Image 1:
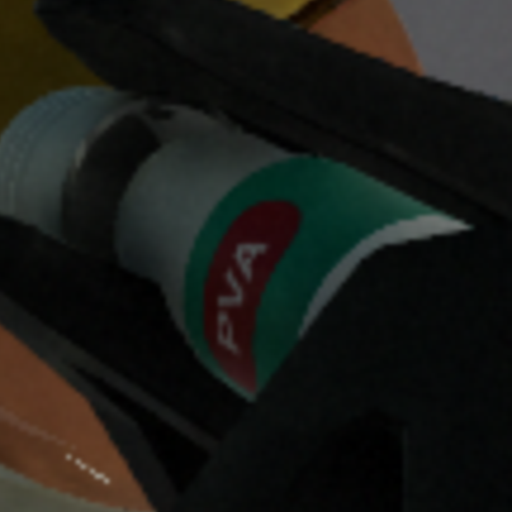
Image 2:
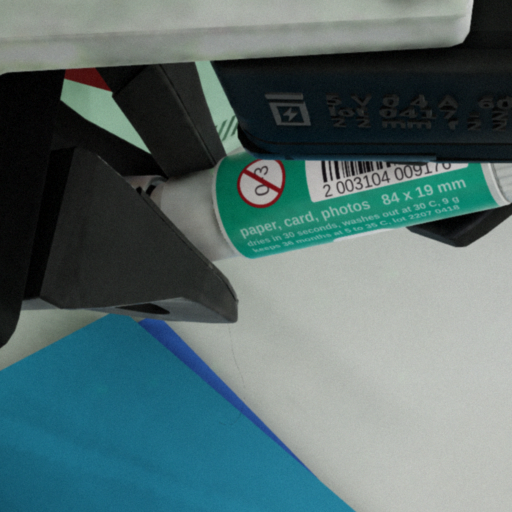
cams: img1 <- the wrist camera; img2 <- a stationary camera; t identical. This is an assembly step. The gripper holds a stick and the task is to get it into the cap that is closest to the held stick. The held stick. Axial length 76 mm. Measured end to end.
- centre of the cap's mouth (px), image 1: [165, 209]
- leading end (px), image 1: [193, 219]
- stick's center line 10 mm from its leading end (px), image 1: [251, 253]
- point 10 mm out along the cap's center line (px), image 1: [213, 218]
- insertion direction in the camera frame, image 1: [-0.45, -0.05, 0.89]
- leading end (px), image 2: [169, 224]
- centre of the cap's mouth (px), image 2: [160, 227]
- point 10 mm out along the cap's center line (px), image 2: [208, 227]
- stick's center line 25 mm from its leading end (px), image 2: [285, 197]
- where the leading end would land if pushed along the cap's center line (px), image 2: [157, 224]
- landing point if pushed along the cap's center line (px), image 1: [180, 216]

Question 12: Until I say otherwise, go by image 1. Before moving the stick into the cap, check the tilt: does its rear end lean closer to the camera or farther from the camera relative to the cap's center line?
farther

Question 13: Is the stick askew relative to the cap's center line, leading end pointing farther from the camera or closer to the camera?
closer

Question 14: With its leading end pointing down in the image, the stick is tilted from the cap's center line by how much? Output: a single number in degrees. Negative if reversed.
-11

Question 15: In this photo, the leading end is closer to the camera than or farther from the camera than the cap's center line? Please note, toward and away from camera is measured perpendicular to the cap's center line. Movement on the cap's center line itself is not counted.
farther

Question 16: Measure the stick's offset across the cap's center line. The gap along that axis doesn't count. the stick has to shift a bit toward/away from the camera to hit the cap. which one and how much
toward, 1.6 mm
